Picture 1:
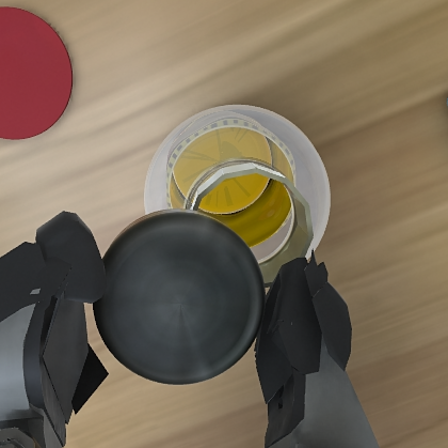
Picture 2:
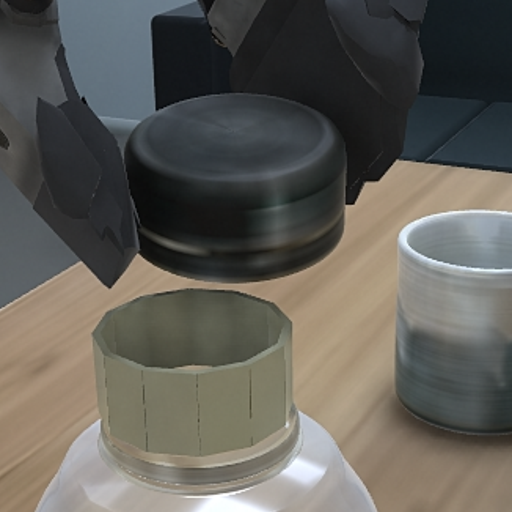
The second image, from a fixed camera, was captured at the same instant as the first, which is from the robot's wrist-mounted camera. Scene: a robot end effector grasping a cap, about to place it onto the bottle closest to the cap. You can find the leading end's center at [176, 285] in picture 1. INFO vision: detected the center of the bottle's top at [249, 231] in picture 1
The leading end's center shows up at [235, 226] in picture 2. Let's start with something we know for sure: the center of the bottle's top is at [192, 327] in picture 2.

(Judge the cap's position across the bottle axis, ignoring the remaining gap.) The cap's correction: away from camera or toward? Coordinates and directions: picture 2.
Toward the camera.
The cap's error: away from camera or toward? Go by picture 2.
Away from the camera.
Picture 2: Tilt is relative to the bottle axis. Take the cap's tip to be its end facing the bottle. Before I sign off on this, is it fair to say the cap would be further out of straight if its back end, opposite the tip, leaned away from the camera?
No
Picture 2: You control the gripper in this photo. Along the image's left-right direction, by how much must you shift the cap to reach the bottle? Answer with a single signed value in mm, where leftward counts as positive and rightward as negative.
+9 mm
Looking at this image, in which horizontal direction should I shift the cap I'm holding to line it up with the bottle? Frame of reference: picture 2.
To the left.
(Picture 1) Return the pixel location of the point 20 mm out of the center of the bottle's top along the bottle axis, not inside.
[257, 250]
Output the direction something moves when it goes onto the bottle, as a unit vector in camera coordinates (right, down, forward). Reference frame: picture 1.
[0.05, -0.23, 0.97]
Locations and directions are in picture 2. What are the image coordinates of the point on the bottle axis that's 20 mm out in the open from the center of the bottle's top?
[187, 221]
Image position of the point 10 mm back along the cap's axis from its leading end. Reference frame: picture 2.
[234, 179]
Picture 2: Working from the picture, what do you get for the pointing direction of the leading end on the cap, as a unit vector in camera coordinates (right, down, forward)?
[0.04, 0.83, 0.56]
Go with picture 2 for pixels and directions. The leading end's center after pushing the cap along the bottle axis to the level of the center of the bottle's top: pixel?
[236, 277]
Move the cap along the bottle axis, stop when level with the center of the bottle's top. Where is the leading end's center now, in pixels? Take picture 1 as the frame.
[178, 273]
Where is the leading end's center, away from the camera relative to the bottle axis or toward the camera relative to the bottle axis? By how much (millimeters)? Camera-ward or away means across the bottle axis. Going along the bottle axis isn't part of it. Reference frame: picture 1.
11 mm away
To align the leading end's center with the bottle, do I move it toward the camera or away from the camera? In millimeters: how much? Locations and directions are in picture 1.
11 mm toward
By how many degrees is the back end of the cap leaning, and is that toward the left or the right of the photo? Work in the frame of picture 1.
6°, toward the right.
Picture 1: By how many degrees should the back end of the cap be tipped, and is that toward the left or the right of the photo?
6°, toward the left.
